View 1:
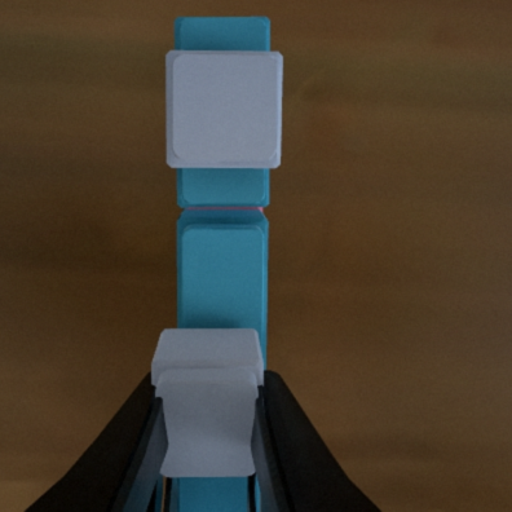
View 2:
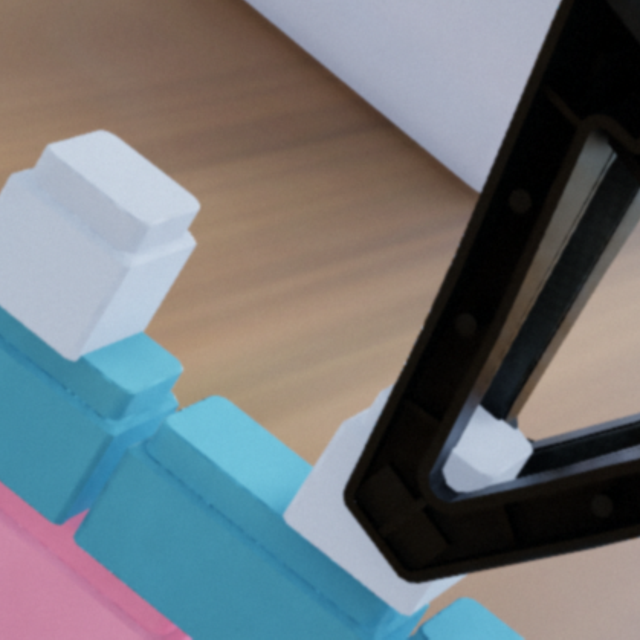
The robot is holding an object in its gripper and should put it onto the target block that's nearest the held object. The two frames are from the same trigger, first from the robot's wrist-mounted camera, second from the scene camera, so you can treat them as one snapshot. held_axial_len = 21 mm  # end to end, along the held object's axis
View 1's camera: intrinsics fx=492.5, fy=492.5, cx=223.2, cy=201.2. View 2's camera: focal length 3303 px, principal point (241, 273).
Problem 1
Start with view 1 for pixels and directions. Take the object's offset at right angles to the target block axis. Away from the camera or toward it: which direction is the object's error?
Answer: Away from the camera.
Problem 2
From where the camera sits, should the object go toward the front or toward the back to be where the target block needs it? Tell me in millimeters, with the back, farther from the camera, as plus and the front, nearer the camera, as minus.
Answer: -12 mm
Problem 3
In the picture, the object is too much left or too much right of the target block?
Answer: Too much left
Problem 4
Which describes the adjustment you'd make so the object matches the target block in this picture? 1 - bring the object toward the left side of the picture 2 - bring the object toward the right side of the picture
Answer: 2
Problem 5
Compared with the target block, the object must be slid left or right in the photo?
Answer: Right
